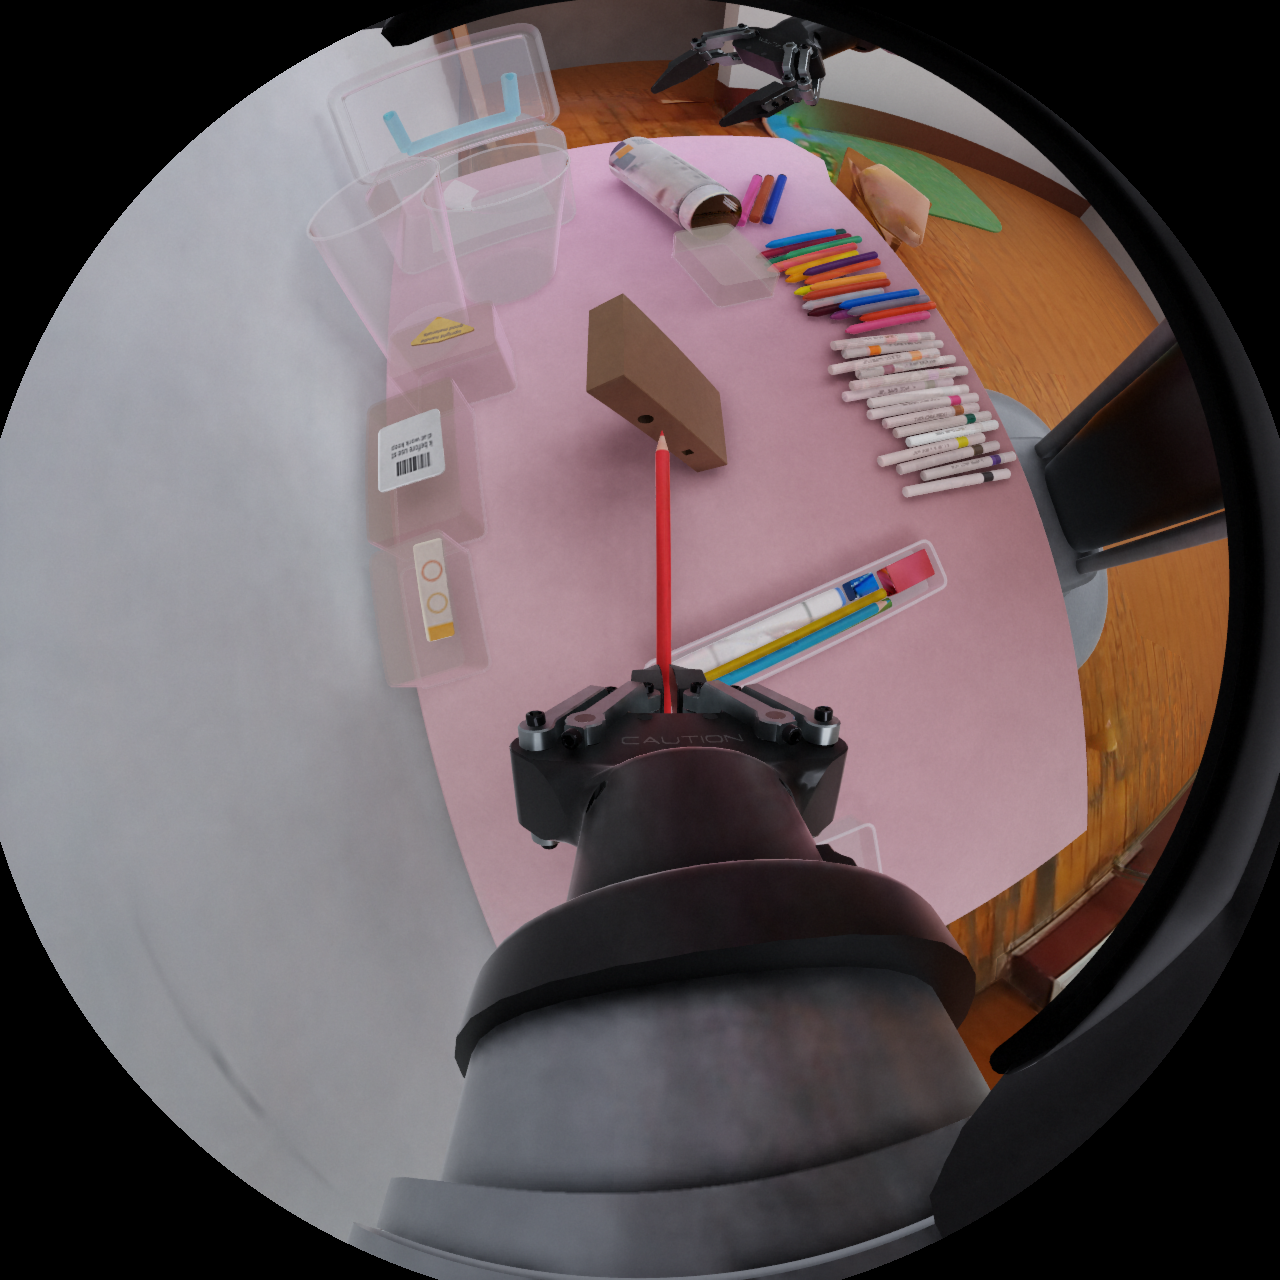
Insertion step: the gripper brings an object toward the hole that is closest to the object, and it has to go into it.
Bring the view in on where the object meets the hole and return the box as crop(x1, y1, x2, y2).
crop(630, 380, 730, 480)
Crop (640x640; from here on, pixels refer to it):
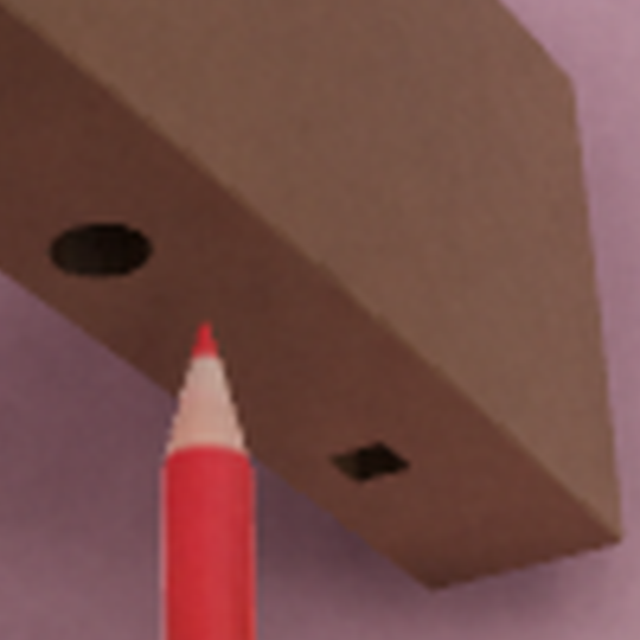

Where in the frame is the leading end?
[204, 326]

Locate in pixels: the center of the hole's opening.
[100, 251]

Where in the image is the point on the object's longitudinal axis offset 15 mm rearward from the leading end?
[207, 483]

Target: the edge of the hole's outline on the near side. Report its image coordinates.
[98, 223]

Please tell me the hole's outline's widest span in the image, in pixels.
104

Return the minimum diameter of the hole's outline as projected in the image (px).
54

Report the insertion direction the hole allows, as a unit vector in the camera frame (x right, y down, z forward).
[-0.03, -1.00, 0.09]

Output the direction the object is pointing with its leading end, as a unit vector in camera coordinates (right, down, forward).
[0.00, -1.00, 0.02]

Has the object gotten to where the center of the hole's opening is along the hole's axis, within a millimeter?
no

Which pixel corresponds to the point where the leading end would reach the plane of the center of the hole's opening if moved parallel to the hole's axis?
[199, 232]

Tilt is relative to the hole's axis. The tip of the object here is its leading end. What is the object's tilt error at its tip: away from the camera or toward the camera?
The tip is off by 3.7° toward the camera.

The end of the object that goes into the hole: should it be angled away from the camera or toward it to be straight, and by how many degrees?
Away from the camera, 3.7°

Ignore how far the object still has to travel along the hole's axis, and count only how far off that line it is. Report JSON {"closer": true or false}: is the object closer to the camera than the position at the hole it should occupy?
{"closer": true}

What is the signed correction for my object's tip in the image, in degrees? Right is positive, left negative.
-1.7°

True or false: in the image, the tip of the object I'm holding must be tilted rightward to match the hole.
False

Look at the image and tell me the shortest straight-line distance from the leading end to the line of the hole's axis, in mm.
8.9

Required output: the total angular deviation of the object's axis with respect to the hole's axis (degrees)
4.1
